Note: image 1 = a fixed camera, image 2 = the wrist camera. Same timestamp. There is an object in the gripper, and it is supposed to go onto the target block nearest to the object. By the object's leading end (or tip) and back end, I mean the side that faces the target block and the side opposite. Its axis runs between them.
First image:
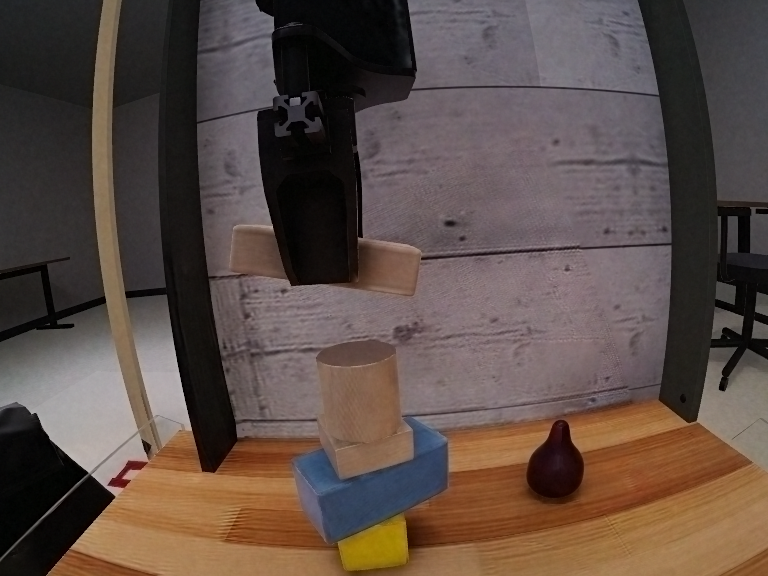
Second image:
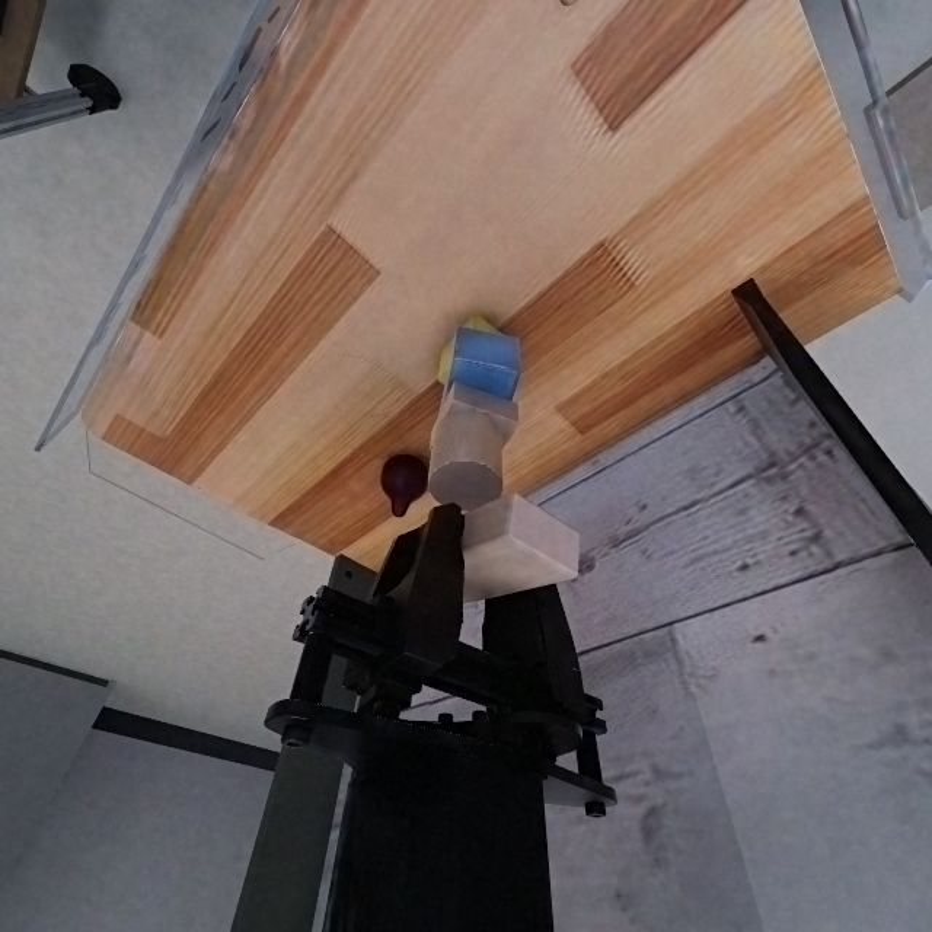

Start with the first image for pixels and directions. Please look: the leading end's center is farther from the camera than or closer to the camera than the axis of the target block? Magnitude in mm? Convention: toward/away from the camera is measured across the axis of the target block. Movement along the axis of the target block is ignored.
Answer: farther, 1.9 mm

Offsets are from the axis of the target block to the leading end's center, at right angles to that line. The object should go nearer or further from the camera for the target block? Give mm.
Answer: Nearer, 1.9 mm.

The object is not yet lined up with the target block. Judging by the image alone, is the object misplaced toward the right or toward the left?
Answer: Toward the left

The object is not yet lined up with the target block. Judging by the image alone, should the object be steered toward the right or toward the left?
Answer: Toward the right

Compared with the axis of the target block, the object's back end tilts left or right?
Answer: right

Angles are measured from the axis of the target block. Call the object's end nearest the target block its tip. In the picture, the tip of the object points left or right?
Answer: left
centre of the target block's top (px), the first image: [356, 352]
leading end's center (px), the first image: [323, 278]
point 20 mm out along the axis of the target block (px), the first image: [350, 298]
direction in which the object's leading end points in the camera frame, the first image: [-0.14, 0.98, 0.15]
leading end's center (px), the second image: [481, 536]
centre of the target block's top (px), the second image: [465, 487]
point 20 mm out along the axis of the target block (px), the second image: [463, 528]
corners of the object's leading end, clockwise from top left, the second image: [398, 540], [514, 488], [582, 531], [458, 570]
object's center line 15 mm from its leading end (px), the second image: [474, 578]
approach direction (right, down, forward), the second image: [0.04, -0.70, 0.71]
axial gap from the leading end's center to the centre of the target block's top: 27.5 mm
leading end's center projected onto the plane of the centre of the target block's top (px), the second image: [482, 477]
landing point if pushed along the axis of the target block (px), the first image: [332, 352]
